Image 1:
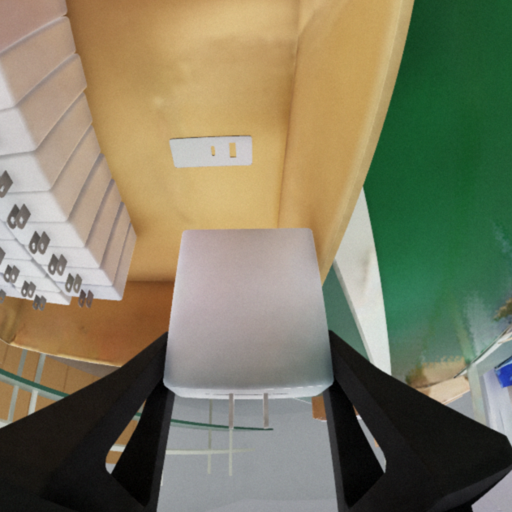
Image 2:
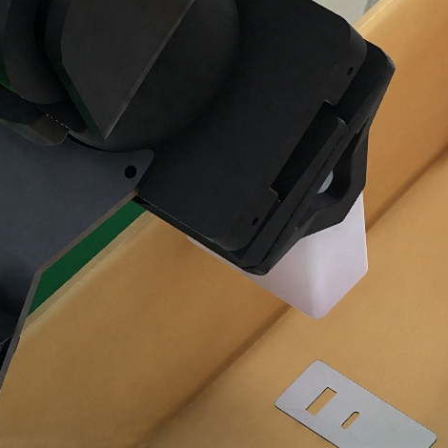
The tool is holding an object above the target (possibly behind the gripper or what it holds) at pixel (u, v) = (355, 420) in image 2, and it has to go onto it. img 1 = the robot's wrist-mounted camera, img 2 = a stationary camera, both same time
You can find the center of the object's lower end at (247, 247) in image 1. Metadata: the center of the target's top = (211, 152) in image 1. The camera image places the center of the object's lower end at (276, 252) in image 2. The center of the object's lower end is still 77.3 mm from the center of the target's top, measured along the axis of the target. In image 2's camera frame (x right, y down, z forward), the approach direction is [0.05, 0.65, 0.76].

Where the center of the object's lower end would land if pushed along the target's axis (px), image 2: (292, 399)
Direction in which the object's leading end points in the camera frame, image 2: [0.05, 0.64, 0.77]
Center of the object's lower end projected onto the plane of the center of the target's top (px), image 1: (245, 143)
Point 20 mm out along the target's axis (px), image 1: (208, 172)
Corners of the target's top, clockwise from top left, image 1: (168, 139), (252, 135), (252, 165), (174, 168)
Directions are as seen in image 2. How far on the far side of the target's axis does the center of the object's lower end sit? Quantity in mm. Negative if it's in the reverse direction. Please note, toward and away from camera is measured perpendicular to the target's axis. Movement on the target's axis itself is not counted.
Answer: +10.5
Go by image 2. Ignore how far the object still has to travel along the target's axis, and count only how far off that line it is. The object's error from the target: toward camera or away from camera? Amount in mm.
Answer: Away from camera, 10.5 mm.
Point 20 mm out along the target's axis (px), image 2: (352, 384)
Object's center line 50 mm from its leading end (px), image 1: (248, 361)
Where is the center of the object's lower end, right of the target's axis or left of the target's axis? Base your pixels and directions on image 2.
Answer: Left
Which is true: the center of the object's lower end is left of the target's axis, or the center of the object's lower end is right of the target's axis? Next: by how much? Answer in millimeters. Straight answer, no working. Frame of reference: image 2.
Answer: Left, 19.5 mm
